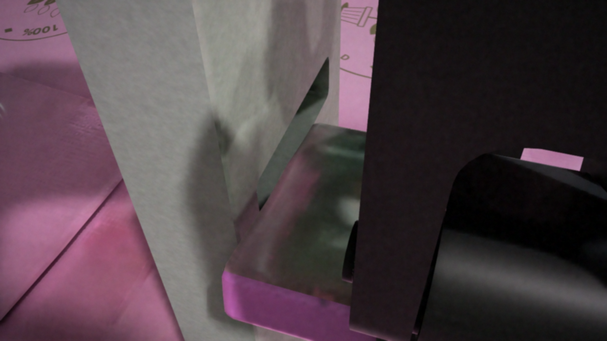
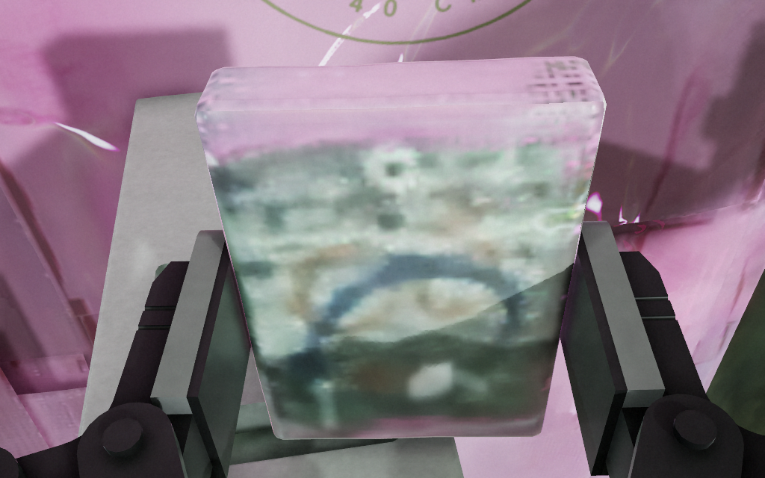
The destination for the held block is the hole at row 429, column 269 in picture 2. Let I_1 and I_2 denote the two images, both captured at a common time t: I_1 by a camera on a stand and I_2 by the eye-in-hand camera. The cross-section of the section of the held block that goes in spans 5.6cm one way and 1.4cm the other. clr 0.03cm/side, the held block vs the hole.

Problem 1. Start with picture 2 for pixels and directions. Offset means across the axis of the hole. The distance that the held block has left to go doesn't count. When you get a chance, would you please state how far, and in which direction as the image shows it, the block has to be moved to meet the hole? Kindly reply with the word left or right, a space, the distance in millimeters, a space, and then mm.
left 30 mm
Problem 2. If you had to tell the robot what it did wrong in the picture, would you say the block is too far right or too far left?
I'd say it's too far right.
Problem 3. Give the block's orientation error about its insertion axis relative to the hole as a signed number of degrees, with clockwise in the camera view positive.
9°
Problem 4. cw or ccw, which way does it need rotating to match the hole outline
ccw
